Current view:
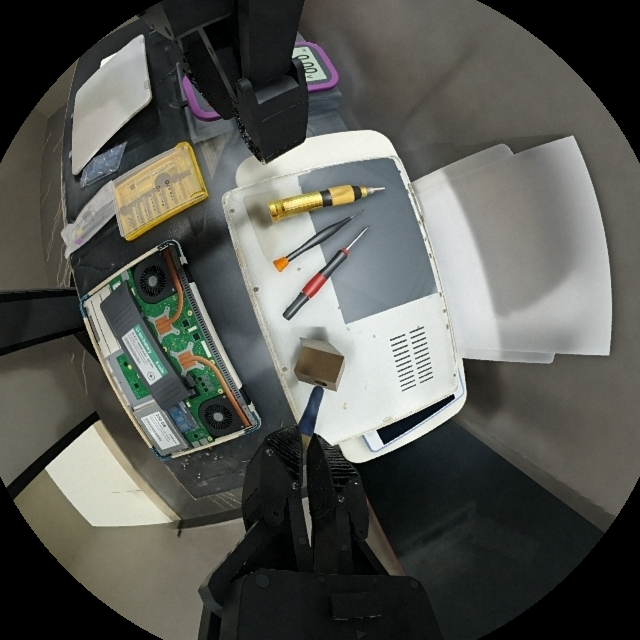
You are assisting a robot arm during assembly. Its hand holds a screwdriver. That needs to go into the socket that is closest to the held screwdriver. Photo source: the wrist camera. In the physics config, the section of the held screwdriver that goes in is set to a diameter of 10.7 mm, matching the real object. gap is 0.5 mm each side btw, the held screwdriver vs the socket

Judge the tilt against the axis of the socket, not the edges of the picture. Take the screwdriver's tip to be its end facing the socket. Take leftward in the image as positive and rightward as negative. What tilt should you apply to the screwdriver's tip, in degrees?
-2°
